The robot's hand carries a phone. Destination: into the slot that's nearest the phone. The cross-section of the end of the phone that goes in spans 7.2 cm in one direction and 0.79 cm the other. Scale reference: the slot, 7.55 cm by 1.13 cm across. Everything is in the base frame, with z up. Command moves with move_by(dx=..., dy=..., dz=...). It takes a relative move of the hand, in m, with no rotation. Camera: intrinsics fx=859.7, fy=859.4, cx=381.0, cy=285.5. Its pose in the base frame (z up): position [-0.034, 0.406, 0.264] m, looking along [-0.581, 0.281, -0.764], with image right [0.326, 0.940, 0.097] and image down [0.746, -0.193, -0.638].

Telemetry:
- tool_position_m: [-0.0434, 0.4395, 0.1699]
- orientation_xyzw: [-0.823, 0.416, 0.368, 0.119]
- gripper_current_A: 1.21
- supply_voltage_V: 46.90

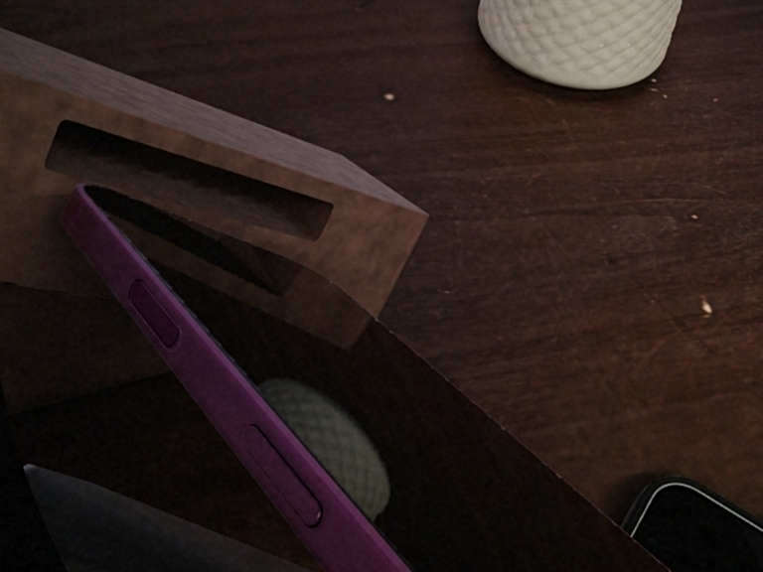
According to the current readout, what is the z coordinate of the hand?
0.1699
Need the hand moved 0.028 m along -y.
move_by(dx=0.0000, dy=-0.0280, dz=0.0000)
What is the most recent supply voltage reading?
46.90 V
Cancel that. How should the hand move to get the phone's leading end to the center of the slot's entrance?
move_by(dx=-0.0153, dy=0.0049, dz=0.0005)
